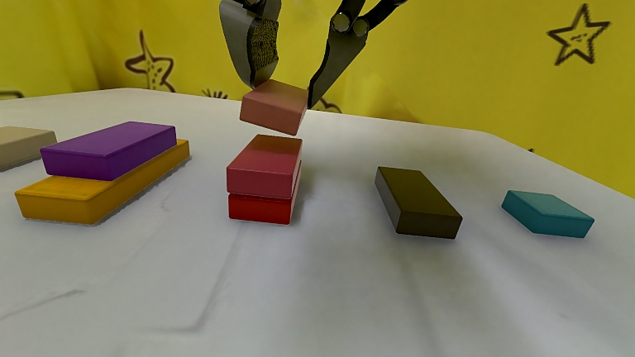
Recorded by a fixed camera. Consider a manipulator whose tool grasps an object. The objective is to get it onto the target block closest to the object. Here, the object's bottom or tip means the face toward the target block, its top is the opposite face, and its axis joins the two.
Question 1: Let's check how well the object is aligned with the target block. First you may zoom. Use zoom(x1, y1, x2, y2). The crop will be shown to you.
zoom(170, 50, 320, 200)
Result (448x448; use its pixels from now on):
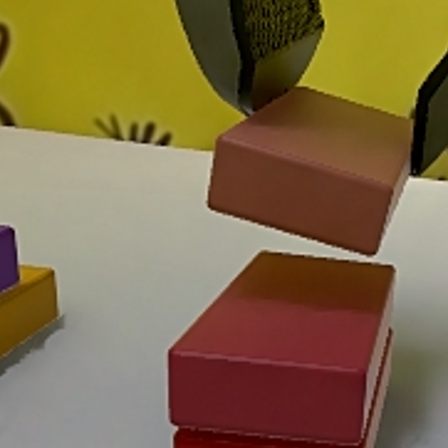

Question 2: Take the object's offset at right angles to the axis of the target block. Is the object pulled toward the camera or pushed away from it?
pushed

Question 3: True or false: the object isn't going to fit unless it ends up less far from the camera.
True

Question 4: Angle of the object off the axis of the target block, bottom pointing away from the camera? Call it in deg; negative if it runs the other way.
6

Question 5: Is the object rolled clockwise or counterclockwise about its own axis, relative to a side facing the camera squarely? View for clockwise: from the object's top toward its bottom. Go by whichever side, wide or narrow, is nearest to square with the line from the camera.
clockwise

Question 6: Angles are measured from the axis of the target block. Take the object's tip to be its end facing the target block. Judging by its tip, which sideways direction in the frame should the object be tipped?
Right

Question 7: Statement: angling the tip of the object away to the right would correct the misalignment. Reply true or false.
true
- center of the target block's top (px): [302, 298]
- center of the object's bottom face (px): [323, 190]
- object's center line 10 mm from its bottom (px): [334, 141]
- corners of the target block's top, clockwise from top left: [257, 248], [397, 263], [368, 372], [161, 350]
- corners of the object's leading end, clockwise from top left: [202, 210], [286, 139], [409, 176], [375, 261]
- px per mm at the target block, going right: 5.7
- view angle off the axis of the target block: 72°
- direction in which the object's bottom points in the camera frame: [-0.28, 0.84, 0.46]

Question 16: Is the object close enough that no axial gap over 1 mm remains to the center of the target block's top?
no
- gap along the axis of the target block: 14.7 mm
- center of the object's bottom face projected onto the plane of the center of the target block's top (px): [320, 262]
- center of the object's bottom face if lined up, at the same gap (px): [306, 216]
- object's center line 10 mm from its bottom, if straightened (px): [326, 138]
